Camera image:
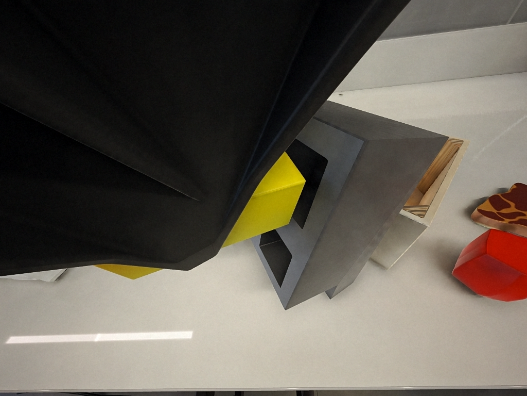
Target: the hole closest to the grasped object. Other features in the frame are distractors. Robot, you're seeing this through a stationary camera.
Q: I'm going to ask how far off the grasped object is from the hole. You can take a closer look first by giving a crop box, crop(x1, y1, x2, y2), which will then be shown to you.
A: crop(190, 90, 360, 260)
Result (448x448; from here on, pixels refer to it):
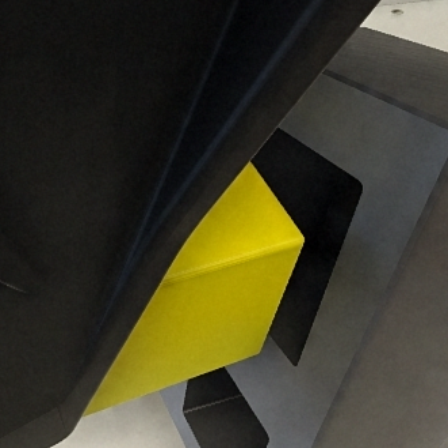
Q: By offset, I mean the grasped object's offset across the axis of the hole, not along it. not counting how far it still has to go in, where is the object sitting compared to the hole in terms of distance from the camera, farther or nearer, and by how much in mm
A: farther, 2 mm
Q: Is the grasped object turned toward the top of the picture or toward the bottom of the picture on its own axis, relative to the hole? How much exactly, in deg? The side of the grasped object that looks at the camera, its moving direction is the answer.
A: Down, 15°
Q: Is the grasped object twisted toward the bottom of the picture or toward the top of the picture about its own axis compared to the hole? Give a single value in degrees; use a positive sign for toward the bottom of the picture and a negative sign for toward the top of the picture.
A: 15
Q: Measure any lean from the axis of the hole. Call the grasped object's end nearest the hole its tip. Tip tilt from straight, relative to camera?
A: 7° toward the camera.
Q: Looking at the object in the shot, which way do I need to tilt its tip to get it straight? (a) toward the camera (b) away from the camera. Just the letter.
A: b
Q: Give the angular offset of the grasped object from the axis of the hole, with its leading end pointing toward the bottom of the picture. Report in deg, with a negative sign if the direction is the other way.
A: -8
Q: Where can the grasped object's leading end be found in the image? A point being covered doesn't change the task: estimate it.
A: (235, 232)
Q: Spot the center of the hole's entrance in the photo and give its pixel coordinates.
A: (265, 231)
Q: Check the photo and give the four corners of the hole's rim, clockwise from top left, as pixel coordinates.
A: (237, 100), (365, 184), (296, 368), (209, 258)
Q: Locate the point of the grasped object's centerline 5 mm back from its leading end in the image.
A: (206, 240)
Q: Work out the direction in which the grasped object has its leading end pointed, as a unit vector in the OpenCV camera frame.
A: [0.92, -0.28, 0.27]
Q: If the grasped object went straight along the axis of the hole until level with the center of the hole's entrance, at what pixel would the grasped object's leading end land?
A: (260, 229)
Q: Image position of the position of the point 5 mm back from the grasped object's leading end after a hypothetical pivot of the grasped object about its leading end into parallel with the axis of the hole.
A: (206, 236)
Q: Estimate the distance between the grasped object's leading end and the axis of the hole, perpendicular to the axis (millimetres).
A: 2 mm
